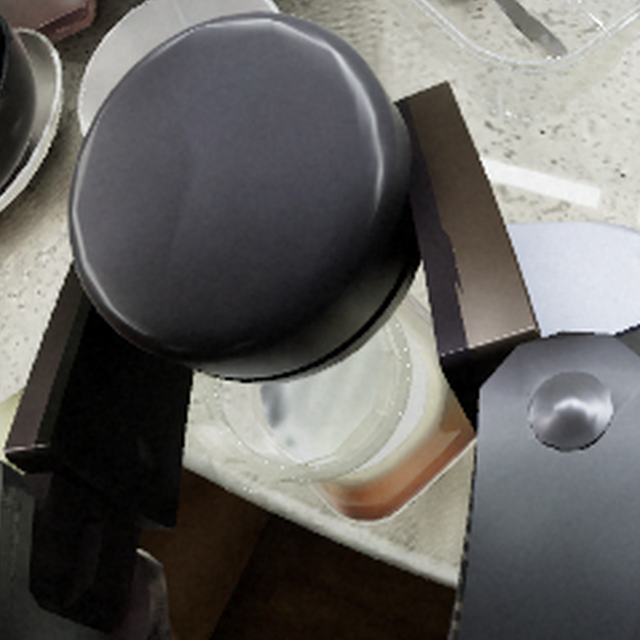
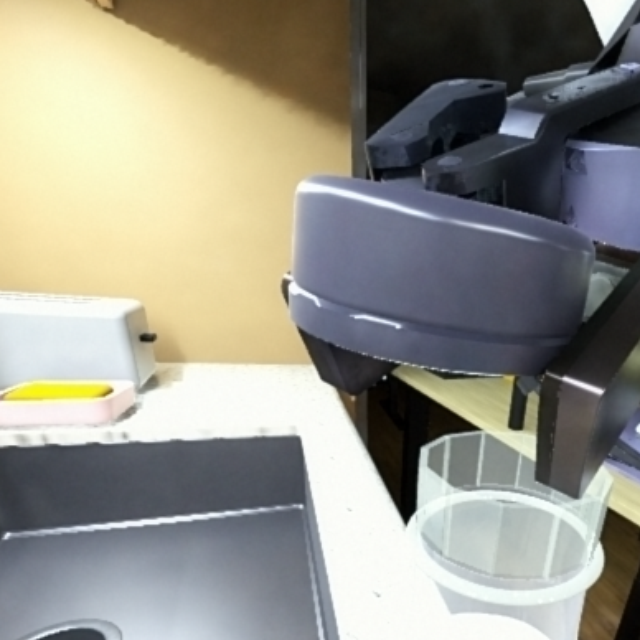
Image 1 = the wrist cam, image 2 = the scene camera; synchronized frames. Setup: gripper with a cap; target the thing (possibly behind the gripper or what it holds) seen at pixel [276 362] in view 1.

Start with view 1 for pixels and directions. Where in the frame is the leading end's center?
(265, 214)
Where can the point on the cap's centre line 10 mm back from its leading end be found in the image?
(226, 183)
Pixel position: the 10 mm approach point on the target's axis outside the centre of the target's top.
(253, 353)
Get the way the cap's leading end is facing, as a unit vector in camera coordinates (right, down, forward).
[0.42, 0.35, 0.83]
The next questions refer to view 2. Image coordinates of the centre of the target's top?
(514, 462)
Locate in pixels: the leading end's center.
(439, 333)
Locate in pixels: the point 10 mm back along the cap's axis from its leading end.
(450, 257)
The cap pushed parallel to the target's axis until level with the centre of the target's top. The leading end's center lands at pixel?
(431, 471)
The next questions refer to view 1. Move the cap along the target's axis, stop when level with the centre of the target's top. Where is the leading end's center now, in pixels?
(311, 264)
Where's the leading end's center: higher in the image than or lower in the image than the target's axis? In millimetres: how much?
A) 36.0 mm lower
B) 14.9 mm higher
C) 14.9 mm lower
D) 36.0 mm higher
B
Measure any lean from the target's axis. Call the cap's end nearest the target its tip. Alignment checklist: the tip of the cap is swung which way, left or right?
right
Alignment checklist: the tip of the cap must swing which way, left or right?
left
